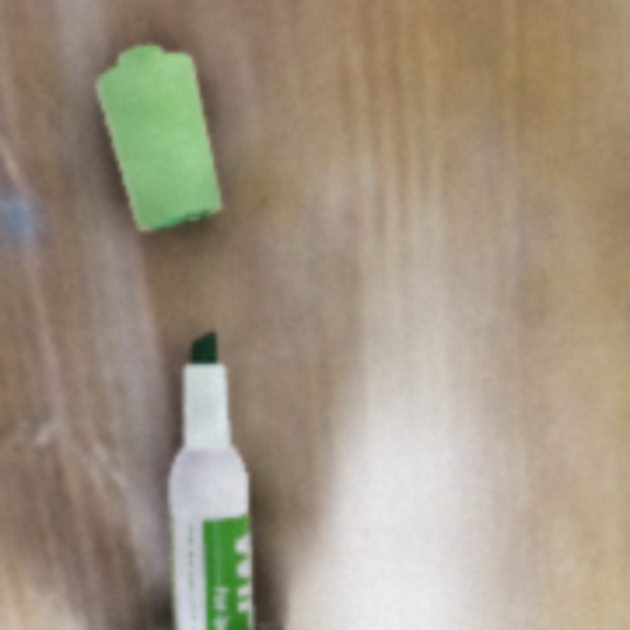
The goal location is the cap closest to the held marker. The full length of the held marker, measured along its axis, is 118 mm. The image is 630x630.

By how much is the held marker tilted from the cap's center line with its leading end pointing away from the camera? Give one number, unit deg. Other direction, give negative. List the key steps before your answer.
If it were straight, the held marker would be seen about 94° from end-on
It's seen about 88° from end-on
Its tail end leans 94 - 88 = 6° towards the camera, so its leading end points away from the camera
So: 6

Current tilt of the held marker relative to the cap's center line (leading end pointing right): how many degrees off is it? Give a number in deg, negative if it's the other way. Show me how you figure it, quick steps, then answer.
Leading end at (207, 330)
50 mm back along its center line: (216, 573)
If it were straight, that would be at (264, 558)
The difference has a component of 49.4 px left
At about 4.65 px/mm, that's 49.4 / 4.65 = 10.6 mm
Its tail end leans asin(10.6 / 50) = 12° that way, so its leading end points right
So: 12

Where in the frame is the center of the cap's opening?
(180, 219)

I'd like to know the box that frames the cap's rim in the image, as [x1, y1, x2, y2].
[144, 208, 216, 228]

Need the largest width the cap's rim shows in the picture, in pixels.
74

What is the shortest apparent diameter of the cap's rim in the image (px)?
7

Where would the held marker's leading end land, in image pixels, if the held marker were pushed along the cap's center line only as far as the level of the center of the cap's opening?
(180, 221)

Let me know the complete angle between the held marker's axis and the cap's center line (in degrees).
14
